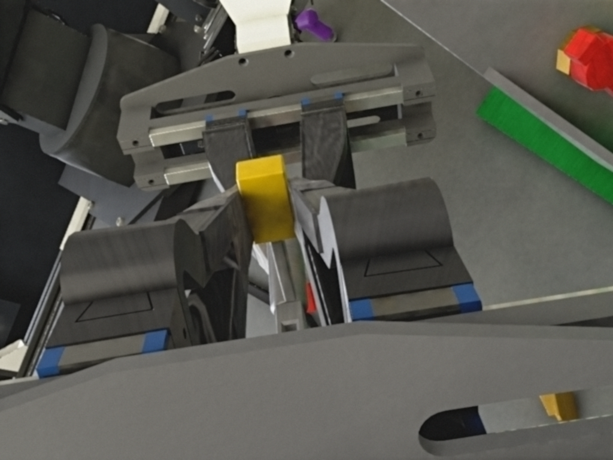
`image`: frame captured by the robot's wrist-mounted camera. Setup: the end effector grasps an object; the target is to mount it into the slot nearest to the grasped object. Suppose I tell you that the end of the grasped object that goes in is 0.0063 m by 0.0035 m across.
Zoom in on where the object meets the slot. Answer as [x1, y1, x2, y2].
[210, 180, 410, 380]
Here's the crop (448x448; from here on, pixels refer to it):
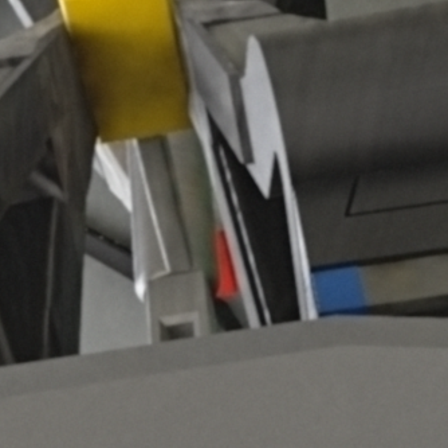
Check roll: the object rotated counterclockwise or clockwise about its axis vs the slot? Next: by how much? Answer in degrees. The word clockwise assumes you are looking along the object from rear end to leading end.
0°
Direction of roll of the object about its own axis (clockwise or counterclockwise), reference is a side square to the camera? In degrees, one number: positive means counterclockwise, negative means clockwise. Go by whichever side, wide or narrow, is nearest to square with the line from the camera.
-6
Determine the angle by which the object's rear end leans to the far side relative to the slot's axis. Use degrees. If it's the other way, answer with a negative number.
3
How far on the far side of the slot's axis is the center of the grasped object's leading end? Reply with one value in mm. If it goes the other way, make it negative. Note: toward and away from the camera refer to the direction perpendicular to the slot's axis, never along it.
-2
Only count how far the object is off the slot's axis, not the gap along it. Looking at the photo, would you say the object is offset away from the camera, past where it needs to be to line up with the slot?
No
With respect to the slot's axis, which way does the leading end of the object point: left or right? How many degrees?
left, 1°
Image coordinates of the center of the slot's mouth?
(180, 345)
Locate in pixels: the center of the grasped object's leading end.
(180, 262)
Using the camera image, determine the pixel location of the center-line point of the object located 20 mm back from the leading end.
(154, 151)
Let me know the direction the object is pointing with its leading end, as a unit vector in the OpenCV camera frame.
[0.15, 0.75, 0.65]
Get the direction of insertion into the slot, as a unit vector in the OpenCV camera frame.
[0.15, 0.71, 0.69]
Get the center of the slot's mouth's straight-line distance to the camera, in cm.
22.4 cm
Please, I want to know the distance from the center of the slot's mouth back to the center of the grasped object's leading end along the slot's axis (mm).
19 mm
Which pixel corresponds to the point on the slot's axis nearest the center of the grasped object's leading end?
(156, 256)
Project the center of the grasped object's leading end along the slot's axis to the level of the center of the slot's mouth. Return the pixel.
(203, 352)
